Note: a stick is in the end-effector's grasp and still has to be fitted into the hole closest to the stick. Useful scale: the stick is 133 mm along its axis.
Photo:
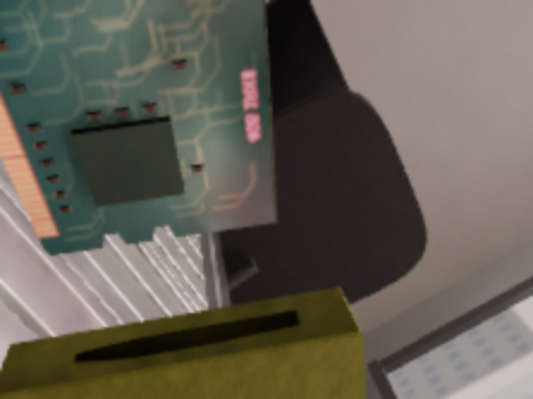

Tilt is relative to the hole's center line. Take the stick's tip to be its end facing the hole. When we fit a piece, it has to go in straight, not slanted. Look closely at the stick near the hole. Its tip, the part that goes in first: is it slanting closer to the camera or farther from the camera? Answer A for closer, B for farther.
B
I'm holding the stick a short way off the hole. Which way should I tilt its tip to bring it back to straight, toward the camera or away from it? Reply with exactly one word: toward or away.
toward
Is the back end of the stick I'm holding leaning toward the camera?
Yes.
